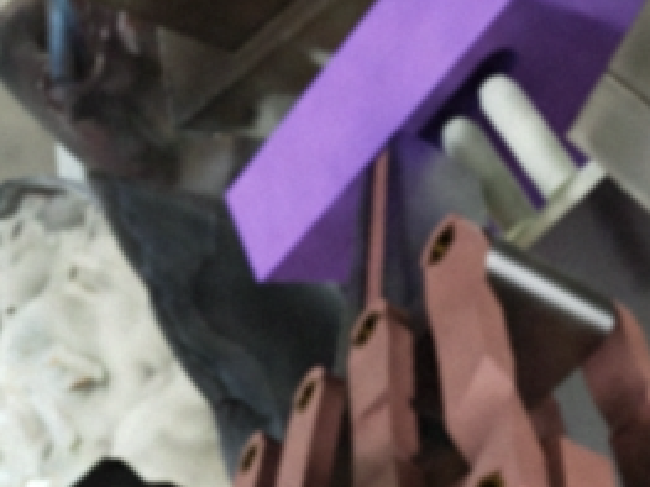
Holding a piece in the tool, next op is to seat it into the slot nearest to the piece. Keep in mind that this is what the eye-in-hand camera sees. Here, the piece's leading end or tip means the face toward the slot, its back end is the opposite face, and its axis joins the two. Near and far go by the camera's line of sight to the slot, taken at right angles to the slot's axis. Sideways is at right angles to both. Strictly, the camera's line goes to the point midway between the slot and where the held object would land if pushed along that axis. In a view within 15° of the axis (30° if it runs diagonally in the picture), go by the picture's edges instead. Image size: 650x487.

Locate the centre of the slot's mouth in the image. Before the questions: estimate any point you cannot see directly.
(442, 125)

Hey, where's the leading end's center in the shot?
(436, 146)

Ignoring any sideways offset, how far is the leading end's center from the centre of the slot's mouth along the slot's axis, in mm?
3.5 mm

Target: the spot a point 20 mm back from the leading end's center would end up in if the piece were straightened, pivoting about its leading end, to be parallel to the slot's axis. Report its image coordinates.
(475, 219)

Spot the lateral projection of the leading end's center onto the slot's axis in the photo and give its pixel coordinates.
(448, 138)

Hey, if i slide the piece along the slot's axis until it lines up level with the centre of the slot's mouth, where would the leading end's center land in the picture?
(429, 134)

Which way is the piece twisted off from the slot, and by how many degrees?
Clockwise, 2°

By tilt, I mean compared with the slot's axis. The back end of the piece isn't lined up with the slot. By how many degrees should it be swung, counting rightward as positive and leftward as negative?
-4°

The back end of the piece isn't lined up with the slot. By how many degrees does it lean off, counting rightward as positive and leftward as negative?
+4°

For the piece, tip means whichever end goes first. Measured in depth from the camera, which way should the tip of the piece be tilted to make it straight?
Away from the camera

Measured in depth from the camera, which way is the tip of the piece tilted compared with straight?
Toward the camera

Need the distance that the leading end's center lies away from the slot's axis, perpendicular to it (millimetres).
3.3 mm
